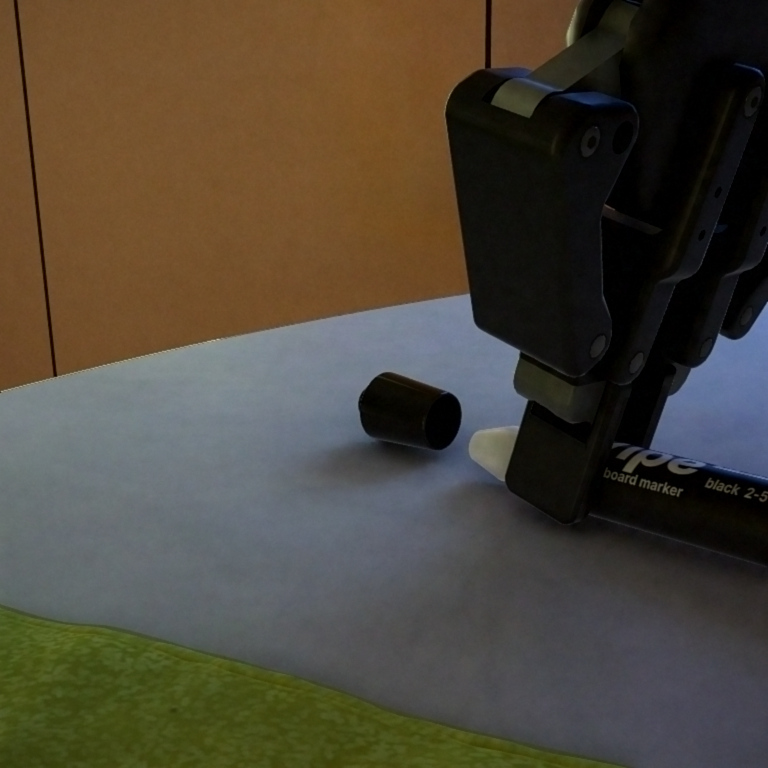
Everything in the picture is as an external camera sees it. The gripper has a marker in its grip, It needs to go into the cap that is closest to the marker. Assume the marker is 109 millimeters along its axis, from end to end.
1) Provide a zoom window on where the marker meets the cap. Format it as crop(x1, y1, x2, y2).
crop(400, 360, 550, 510)
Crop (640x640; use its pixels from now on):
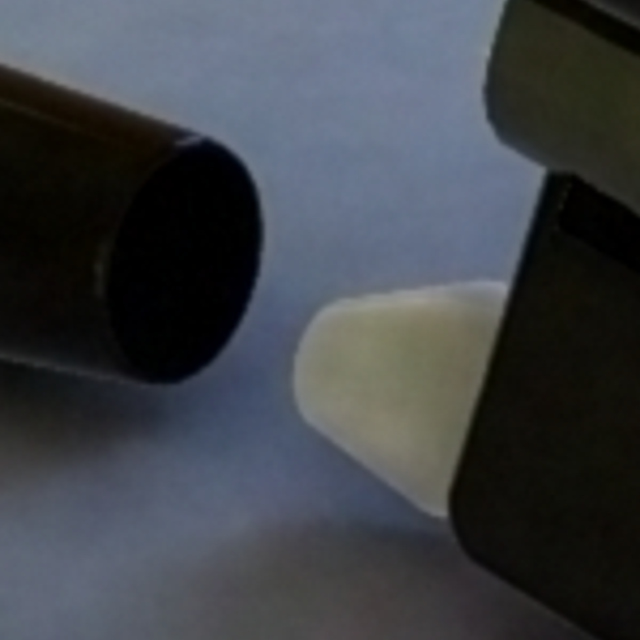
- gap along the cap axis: 16 mm
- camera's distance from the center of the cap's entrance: 30.0 cm
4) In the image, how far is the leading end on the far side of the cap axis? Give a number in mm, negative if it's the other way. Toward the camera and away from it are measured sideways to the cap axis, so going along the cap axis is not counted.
-3
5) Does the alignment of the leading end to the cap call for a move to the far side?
yes
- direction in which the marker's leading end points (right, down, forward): [-0.72, -0.17, 0.67]
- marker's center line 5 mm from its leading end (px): (399, 380)
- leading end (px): (334, 363)
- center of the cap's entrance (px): (183, 263)
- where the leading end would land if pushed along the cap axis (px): (141, 308)
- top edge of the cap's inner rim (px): (214, 153)
